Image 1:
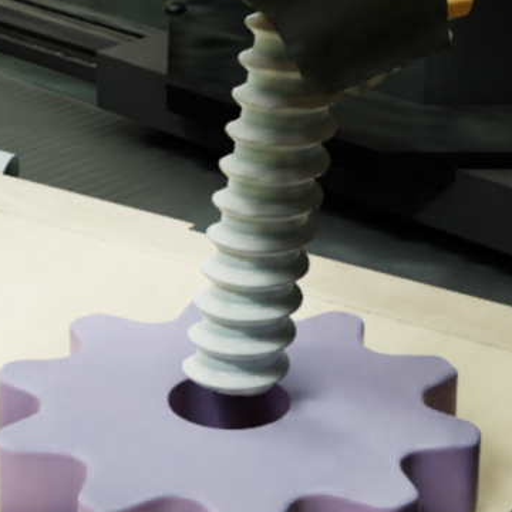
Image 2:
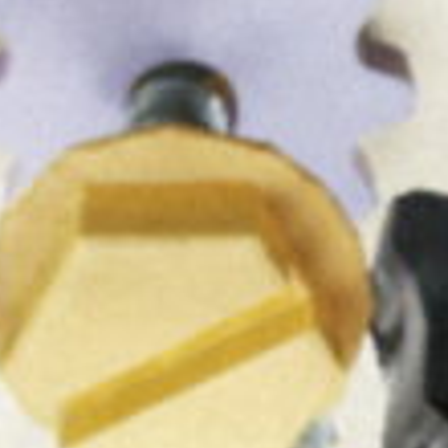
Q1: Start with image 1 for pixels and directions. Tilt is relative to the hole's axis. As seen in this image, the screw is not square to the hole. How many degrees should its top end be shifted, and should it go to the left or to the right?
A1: 10 degrees, to the left
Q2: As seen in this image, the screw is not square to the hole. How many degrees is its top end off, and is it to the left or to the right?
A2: 10 degrees, to the right
